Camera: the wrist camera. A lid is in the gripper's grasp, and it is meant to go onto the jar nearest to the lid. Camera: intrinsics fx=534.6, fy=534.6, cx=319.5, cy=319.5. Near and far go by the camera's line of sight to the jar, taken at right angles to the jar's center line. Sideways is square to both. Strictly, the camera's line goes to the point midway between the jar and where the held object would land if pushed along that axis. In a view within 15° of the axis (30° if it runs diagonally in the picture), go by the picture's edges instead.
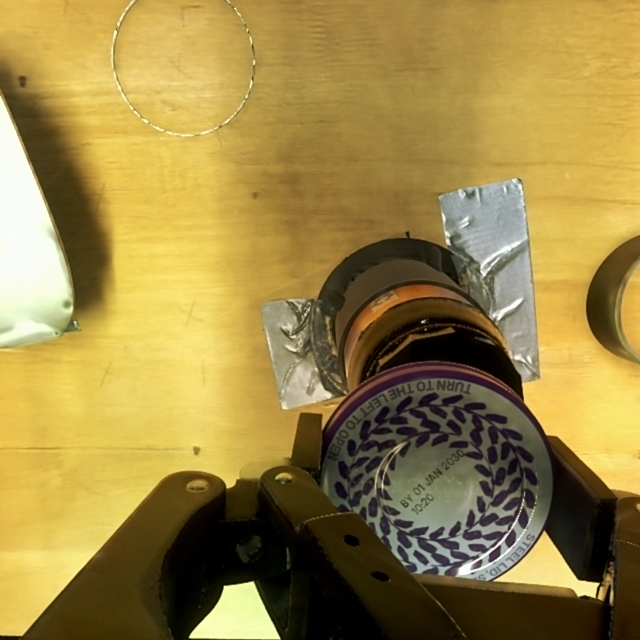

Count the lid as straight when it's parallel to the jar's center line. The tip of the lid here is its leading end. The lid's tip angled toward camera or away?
away
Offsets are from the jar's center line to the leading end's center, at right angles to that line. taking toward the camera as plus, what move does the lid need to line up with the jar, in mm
-7.2 mm
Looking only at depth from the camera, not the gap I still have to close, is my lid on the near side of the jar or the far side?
It's on the near side.
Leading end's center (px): [429, 473]
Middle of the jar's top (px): [445, 409]
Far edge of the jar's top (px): [474, 475]
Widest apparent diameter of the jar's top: 160 px
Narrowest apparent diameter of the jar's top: 144 px
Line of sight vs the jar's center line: 25.8 degrees
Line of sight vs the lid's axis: 27.6 degrees
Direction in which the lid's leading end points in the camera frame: [0.03, -0.18, 0.98]
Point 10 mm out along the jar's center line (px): [451, 420]
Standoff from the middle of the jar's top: 49.0 mm
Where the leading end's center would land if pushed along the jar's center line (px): [405, 406]
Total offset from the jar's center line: 14.9 mm
